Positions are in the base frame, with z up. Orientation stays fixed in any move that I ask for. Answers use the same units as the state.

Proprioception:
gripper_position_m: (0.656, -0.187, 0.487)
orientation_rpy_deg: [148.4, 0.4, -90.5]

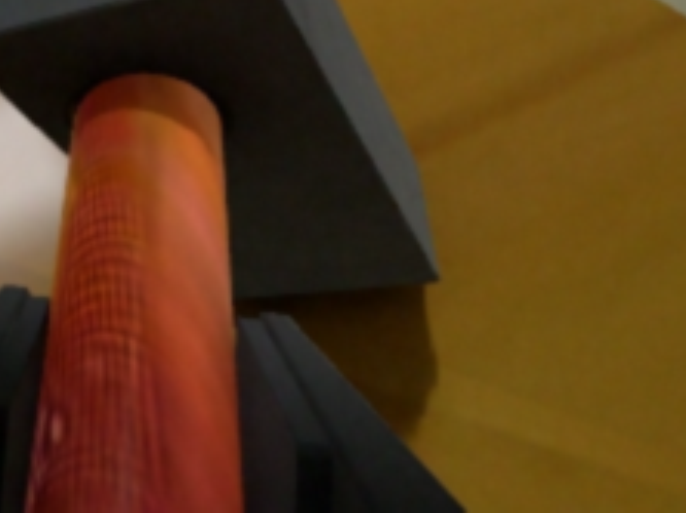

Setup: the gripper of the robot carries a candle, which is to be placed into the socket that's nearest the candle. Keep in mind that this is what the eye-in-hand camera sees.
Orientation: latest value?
[148.4, 0.4, -90.5]
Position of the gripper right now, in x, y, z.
(0.656, -0.187, 0.487)
